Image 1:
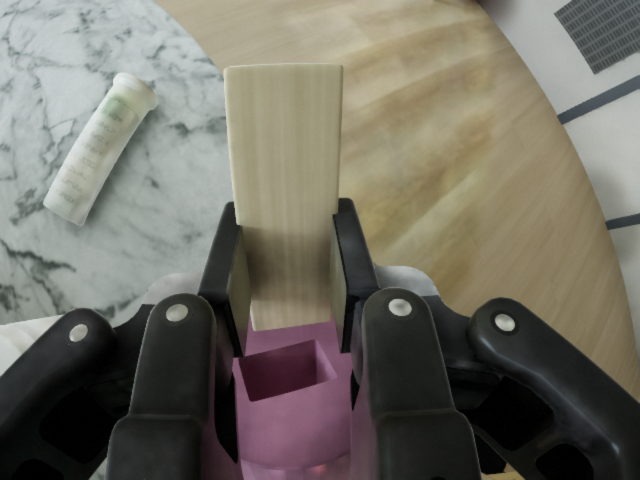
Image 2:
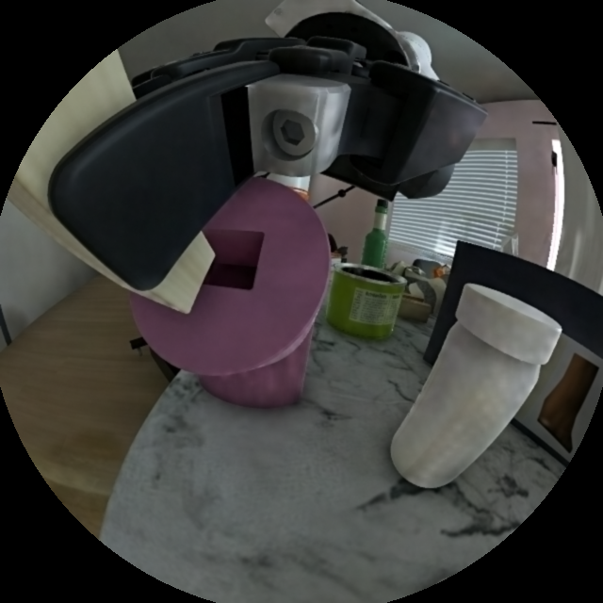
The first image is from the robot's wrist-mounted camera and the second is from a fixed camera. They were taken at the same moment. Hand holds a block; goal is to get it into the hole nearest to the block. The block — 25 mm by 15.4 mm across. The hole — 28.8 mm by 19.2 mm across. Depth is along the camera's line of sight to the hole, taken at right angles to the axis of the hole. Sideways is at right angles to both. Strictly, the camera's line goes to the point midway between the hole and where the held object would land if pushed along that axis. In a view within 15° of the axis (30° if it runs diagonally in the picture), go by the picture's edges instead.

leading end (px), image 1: [289, 310]
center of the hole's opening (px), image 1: [285, 368]
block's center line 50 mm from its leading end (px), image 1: [282, 161]
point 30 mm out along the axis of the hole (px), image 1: [279, 297]
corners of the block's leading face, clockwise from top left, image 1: [250, 299], [321, 290], [332, 321], [253, 332]
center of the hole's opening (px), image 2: [214, 255]
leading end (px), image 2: [163, 271]
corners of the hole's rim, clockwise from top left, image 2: [186, 228], [265, 232], [252, 290], [168, 280]
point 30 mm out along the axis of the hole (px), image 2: [167, 191]
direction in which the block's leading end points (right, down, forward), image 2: [-0.04, 0.31, 0.95]
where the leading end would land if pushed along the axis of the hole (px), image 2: [188, 288]
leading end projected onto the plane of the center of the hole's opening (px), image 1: [291, 340]
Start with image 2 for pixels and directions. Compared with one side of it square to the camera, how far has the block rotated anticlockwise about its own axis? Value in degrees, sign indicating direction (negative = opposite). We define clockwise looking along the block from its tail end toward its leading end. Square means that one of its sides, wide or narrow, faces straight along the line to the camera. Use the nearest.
17
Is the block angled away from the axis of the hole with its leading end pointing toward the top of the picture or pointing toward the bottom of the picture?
down
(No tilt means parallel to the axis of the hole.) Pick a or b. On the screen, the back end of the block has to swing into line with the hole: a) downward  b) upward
a
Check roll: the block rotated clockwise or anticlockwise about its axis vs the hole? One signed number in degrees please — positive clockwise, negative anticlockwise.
9
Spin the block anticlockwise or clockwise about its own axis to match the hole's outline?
anticlockwise
